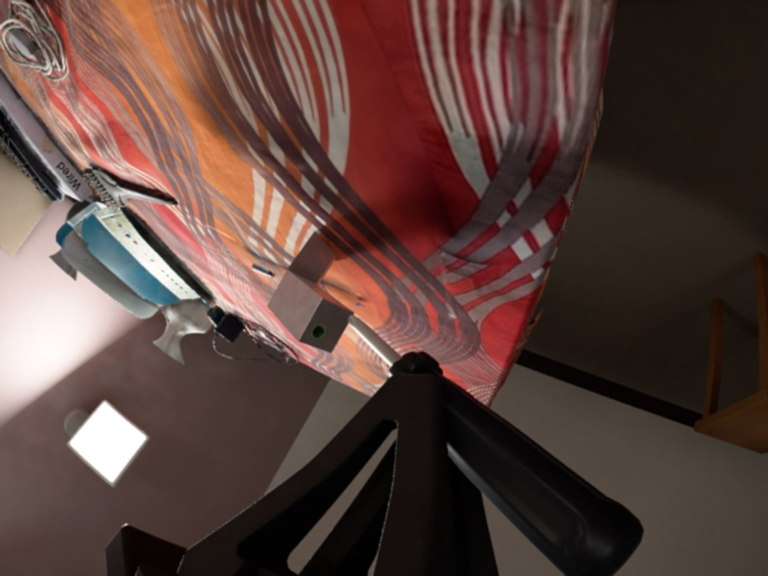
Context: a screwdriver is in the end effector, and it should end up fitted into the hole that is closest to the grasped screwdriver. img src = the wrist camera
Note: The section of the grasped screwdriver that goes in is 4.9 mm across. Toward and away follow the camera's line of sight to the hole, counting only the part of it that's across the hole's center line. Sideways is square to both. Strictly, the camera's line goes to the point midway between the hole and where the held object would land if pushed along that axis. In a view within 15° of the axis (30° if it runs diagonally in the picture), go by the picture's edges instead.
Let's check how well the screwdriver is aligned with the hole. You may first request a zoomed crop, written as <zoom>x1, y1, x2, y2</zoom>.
<zoom>290, 240, 390, 340</zoom>
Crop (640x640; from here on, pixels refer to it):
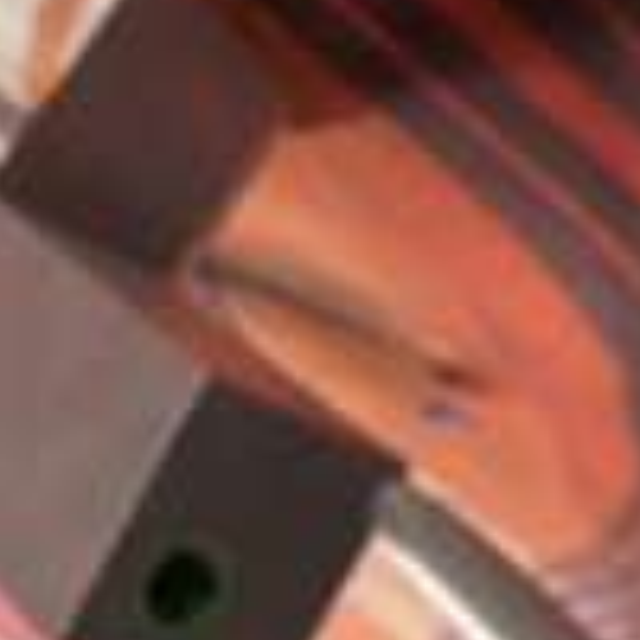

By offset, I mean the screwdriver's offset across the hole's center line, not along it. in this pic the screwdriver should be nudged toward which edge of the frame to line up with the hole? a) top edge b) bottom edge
b

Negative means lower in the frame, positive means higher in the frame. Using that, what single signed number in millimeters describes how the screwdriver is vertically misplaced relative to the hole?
+13.2 mm

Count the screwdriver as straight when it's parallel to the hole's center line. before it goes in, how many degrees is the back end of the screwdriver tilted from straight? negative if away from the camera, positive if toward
+7°

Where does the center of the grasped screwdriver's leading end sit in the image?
(384,492)

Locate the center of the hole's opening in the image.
(184,587)

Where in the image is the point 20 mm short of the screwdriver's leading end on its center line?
(525,630)

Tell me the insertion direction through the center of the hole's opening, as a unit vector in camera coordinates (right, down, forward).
[-0.58, -0.34, 0.74]

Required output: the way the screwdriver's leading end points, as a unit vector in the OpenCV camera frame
[-0.47, -0.32, 0.82]

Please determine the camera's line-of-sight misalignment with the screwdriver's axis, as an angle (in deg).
33 degrees

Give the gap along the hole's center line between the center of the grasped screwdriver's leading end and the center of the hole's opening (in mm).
12.5 mm

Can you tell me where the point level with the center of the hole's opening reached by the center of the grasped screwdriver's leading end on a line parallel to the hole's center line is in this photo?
(287,416)
